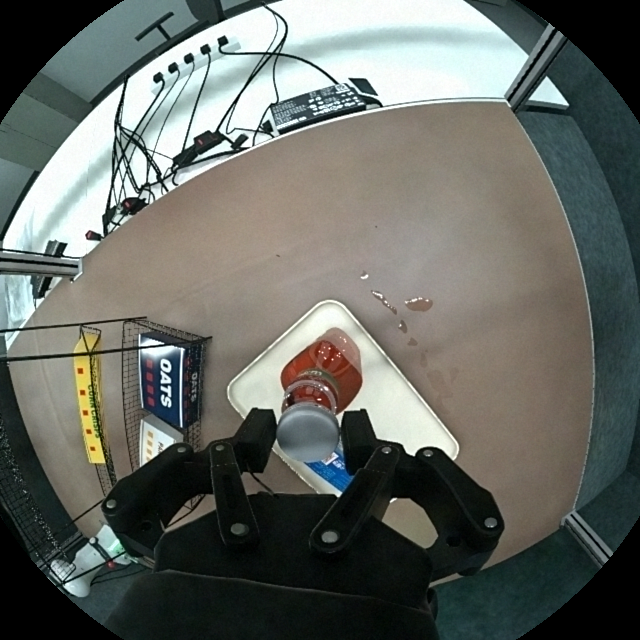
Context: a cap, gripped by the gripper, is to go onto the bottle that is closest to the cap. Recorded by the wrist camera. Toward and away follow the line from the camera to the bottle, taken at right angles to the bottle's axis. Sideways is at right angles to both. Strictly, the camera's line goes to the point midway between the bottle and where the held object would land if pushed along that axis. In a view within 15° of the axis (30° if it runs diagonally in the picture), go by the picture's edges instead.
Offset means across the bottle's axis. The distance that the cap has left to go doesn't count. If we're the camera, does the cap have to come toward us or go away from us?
toward us
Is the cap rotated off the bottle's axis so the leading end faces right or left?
left
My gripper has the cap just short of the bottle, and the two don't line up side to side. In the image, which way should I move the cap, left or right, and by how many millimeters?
Left, 6.6 mm
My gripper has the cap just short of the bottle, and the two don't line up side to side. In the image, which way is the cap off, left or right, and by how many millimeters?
Right, 6.6 mm
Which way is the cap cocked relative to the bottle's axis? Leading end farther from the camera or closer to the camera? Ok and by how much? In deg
0°
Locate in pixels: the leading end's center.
[308, 429]
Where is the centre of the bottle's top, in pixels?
[305, 412]
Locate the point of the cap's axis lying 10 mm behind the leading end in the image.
[307, 437]
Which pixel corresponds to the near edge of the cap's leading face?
[320, 404]
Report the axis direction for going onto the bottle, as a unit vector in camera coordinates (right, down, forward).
[0.13, -0.05, 0.99]
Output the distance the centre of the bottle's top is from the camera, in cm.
18.5 cm
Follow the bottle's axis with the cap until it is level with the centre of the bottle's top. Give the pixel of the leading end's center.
[312, 419]
